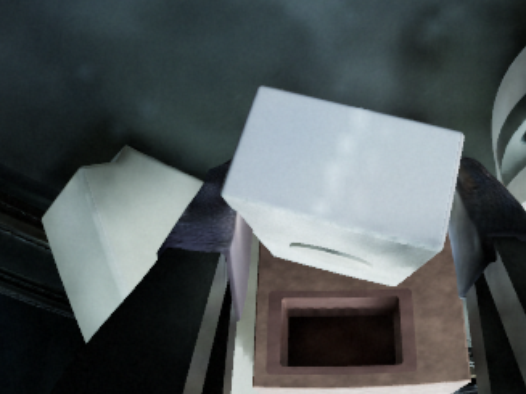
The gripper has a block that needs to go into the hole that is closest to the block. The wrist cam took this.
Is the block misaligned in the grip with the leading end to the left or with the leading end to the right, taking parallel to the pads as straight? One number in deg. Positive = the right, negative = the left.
1

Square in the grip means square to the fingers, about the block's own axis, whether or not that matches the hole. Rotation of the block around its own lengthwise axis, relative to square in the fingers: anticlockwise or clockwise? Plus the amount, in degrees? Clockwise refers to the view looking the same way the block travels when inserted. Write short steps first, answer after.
Across its leading end, its midline runs from x=282, y=221 to x=404, y=252
Square in the fingers, that would run from x=279, y=237 to x=406, y=236
So it's rolled about 15° clockwise
So: 15 deg clockwise

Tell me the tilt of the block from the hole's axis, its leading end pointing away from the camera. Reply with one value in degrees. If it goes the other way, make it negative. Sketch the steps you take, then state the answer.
If it were straight, the block would be seen about 24° from end-on
It's seen about 10° from end-on
Its tail end leans 24 - 10 = 14° nearer to the camera, so its leading end points further from the camera
So: 14

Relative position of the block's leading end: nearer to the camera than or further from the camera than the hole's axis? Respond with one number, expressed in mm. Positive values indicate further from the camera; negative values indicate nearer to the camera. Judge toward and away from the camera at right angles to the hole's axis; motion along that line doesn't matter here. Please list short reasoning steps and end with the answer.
Leading end at x=342, y=237, hole at x=340, y=331
Gap along the axis ≈ 31.8 mm
Pushed straight in, it lands at x=343, y=273
Its miss has a component of 58.0 px further from the camera
Scale that way ≈ 2.69 px/mm
Offset = 58.0 / 2.69 = 21.6 mm
So: 21.6

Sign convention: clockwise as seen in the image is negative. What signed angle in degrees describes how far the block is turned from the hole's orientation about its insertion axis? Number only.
-15
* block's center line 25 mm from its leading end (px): x=343, y=220
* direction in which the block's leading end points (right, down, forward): [-0.01, 0.39, 0.92]
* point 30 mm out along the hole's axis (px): x=340, y=307
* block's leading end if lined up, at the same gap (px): x=340, y=305
